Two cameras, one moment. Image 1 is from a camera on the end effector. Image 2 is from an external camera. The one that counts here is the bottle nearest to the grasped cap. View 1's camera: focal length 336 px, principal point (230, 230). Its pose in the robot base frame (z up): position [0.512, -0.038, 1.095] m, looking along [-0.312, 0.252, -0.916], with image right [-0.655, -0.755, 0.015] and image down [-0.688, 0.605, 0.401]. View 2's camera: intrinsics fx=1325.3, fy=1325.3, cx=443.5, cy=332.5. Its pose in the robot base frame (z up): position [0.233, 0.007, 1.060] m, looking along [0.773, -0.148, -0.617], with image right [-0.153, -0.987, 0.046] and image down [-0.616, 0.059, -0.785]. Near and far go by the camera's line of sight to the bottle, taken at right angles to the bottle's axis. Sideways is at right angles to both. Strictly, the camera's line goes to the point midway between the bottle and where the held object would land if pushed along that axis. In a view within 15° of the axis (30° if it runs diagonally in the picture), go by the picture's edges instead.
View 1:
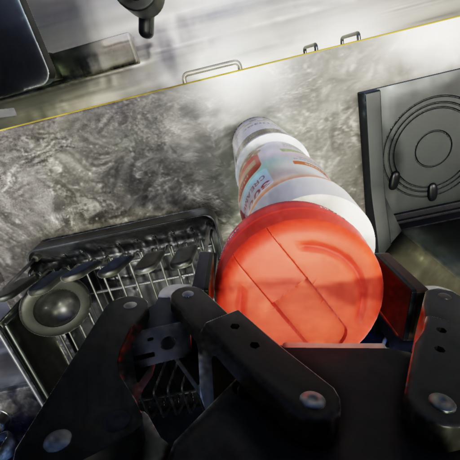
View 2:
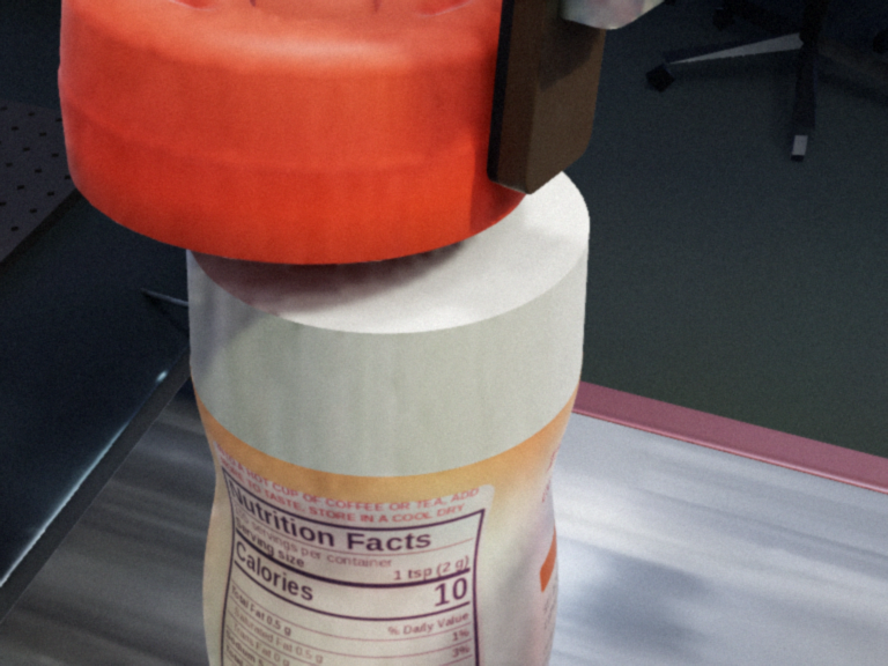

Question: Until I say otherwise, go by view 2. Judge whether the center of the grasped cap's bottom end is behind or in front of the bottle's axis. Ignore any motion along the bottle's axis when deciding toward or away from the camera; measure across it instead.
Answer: behind
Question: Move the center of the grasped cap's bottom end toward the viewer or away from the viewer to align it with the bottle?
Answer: toward
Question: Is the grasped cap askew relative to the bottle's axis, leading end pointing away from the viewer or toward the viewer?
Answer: toward
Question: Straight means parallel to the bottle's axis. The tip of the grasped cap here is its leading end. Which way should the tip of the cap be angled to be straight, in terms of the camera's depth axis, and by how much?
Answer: Away from the camera, 5.1°
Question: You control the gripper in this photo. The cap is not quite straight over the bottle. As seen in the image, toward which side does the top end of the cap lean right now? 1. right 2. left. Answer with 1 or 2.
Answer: 1
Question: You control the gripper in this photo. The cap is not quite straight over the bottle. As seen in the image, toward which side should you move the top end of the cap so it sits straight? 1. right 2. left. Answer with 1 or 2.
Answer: 2
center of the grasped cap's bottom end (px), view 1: (289, 272)
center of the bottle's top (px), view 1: (312, 255)
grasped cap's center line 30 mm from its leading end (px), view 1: (300, 303)
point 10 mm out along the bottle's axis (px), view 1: (317, 265)
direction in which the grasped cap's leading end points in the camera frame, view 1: [0.00, -0.31, 0.95]
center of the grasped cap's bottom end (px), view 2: (305, 158)
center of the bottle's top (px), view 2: (389, 211)
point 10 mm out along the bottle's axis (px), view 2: (390, 160)
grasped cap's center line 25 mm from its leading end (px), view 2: (310, 11)
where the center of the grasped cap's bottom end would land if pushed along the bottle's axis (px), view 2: (306, 200)
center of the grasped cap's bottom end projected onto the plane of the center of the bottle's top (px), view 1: (286, 264)
